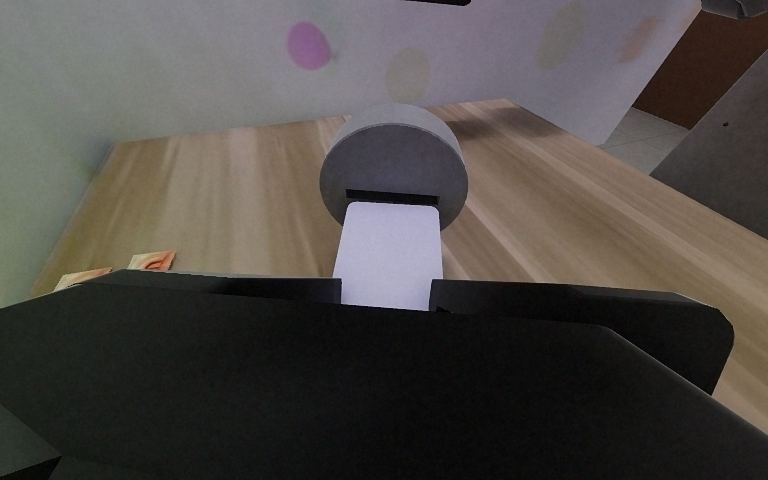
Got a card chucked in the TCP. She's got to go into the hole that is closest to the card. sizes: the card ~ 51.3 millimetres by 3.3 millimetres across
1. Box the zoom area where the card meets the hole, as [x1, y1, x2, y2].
[310, 140, 490, 320]
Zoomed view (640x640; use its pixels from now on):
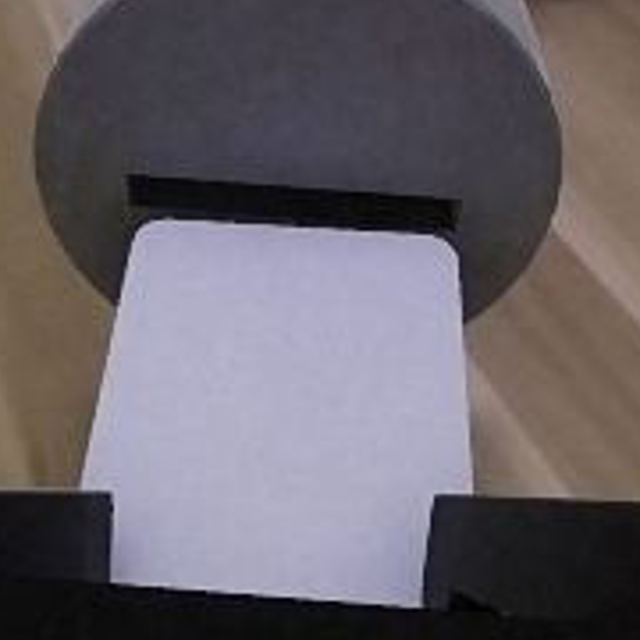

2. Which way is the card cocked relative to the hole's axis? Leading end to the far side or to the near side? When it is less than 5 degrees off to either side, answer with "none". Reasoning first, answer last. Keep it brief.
Leading end at (295, 234)
50 mm back along its center line: (274, 516)
If it were straight, that would be at (277, 493)
The difference has a component of 24.7 px to the far side
At about 4.26 px/mm, that's 24.7 / 4.26 = 5.8 mm
Its back end leans asin(5.8 / 50) = 7° that way, so its leading end points to the near side
=> near side

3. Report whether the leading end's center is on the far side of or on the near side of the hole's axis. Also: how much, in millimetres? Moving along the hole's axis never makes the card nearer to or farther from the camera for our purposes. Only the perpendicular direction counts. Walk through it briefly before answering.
Leading end at (295, 234), hole at (292, 202)
Gap along the axis ≈ 5.2 mm
Pushed straight in, it lands at (296, 213)
Its miss has a component of 10.7 px to the far side
Scale that way ≈ 4.78 px/mm
Offset = 10.7 / 4.78 = 2.2 mm
=> far side, 2.2 mm

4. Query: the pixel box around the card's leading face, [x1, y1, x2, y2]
[147, 218, 446, 249]

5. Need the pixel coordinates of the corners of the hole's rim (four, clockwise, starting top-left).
(126, 174), (463, 199), (454, 230), (129, 206)

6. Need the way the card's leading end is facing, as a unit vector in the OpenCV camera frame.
[0.08, -0.81, 0.58]

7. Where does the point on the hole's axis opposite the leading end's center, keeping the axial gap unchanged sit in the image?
(291, 223)

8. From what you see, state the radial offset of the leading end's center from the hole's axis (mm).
2.4 mm
